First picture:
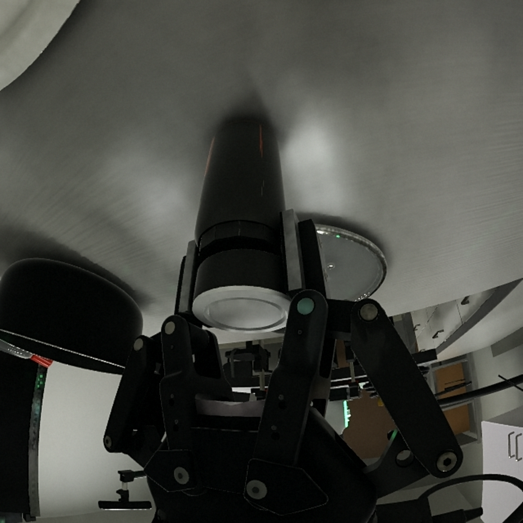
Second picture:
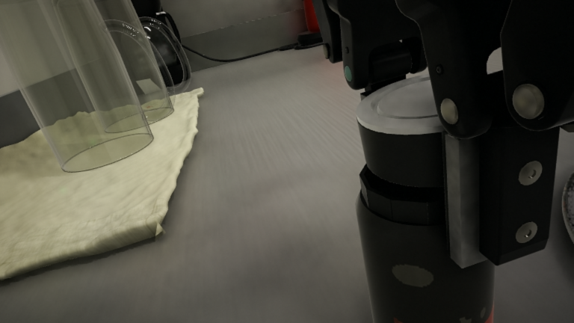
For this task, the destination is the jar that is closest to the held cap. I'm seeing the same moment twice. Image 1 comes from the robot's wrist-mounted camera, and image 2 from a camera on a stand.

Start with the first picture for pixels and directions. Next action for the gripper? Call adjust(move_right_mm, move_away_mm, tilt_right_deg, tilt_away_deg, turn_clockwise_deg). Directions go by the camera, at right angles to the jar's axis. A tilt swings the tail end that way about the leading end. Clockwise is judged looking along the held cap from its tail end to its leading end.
adjust(-2.5, -5.0, 2, 4, 0)

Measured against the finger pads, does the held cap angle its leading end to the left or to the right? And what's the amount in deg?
0 deg
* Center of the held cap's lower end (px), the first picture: [246, 278]
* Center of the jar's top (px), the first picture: [240, 261]
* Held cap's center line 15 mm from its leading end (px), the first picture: [245, 311]
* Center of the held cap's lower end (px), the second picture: [436, 148]
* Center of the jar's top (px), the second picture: [419, 169]
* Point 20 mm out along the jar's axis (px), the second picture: [415, 106]
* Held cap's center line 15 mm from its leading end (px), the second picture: [430, 101]
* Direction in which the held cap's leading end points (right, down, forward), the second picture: [0.28, 0.86, 0.42]
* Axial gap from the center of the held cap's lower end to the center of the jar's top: 5.3 mm
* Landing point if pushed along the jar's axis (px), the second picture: [436, 164]
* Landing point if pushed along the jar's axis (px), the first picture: [246, 267]

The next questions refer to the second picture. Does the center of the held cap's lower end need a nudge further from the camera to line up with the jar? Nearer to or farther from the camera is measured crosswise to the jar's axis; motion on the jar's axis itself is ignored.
No
